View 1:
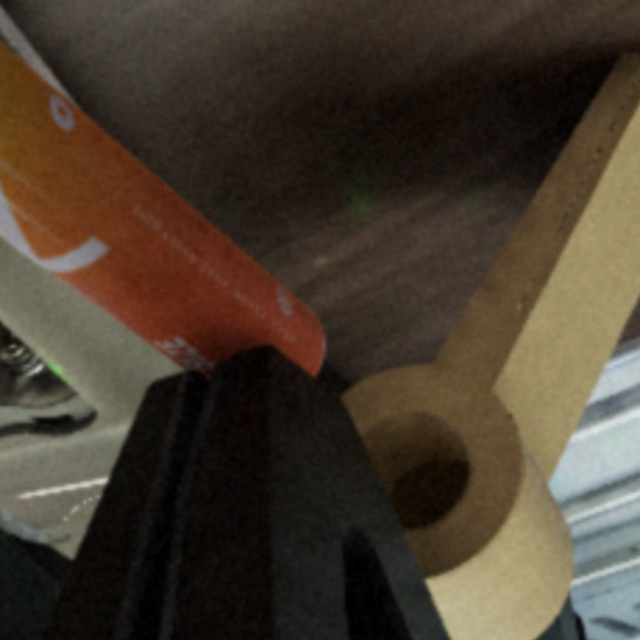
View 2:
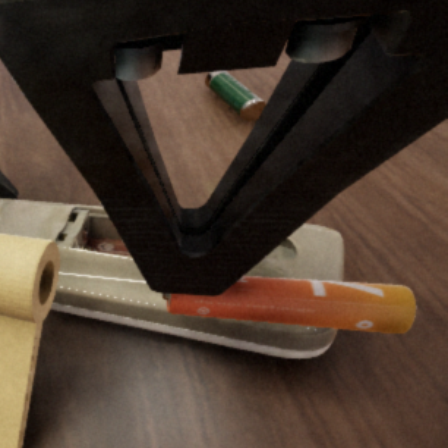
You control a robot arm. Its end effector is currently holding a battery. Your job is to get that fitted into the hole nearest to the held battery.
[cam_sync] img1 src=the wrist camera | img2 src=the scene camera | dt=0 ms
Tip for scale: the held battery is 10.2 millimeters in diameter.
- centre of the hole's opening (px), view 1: (408, 469)
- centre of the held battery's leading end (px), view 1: (282, 364)
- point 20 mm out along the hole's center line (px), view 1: (349, 387)
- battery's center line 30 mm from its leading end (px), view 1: (63, 192)
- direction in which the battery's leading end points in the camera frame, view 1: [0.51, 0.47, 0.72]
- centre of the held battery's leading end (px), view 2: (163, 292)
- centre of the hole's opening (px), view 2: (46, 282)
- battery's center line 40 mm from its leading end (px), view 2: (377, 308)
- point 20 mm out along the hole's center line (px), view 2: (126, 297)
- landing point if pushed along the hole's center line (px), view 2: (50, 272)
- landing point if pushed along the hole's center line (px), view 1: (372, 480)
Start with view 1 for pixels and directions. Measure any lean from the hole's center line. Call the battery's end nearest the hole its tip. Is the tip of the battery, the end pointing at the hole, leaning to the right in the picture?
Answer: Yes
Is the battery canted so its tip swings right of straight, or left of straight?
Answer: Right
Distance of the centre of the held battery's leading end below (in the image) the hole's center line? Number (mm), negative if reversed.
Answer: +1
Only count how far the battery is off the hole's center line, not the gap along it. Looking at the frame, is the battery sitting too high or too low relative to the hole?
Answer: Too low
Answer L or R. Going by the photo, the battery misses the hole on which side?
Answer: L
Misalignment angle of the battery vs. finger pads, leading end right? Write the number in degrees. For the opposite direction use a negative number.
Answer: +1
